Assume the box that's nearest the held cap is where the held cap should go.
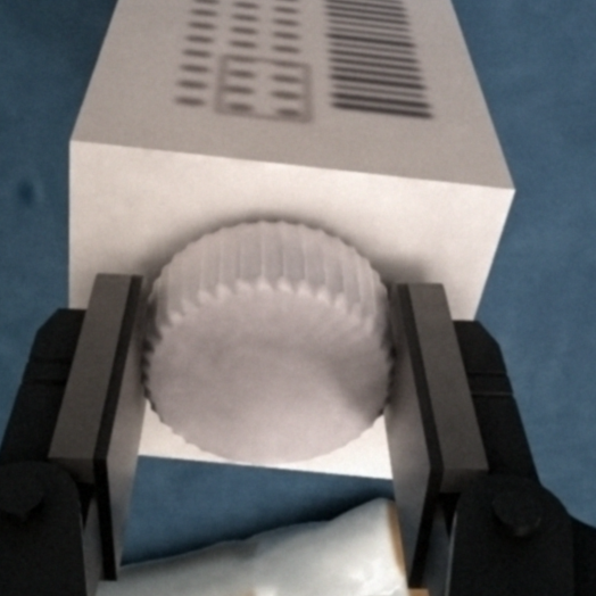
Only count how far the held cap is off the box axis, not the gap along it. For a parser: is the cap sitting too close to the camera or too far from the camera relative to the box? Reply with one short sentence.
It is too close to the camera.
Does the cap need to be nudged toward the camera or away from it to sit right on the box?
Away from it
